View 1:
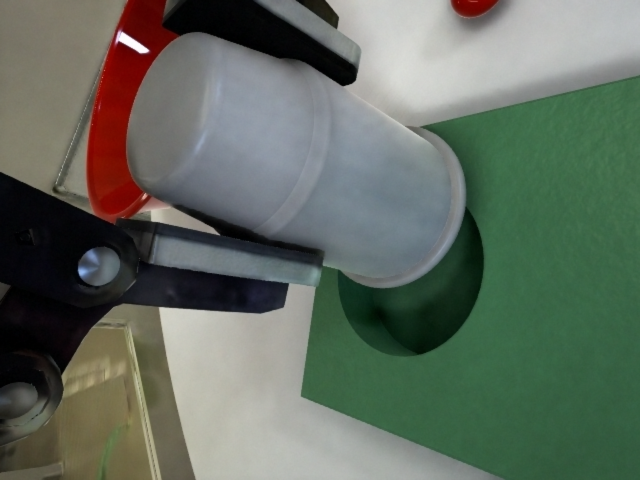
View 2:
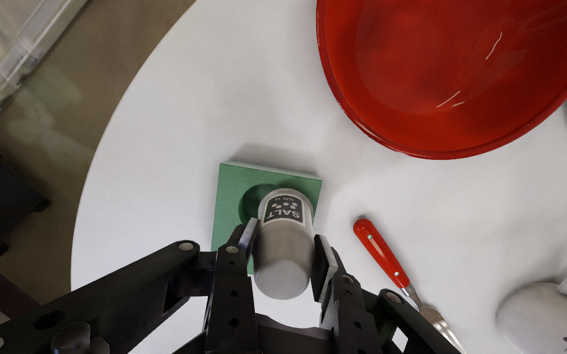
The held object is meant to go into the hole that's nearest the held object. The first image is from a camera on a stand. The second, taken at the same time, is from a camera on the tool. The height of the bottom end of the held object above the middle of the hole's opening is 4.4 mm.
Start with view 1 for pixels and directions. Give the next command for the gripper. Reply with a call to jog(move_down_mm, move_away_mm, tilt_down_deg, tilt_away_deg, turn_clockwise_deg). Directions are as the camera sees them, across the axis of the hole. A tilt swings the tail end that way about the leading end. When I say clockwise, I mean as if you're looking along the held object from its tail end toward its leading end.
jog(15.1, -6.6, 1, 6, 0)
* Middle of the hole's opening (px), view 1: [400, 266]
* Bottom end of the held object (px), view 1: [390, 207]
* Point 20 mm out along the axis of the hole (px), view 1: [353, 254]
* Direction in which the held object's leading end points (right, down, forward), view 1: [0.66, 0.18, 0.73]
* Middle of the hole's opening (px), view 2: [266, 211]
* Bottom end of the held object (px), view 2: [285, 213]
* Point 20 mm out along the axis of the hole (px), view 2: [264, 220]
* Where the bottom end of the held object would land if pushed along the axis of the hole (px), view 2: [285, 211]
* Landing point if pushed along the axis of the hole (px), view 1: [399, 211]

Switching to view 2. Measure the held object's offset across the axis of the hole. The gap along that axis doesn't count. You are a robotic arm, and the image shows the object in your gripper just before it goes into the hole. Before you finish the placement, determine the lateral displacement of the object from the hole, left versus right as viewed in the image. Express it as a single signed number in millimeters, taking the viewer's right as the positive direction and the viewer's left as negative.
+16.4 mm

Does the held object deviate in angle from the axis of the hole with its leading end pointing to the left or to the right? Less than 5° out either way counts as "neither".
neither

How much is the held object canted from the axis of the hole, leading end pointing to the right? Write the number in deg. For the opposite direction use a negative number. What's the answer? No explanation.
1
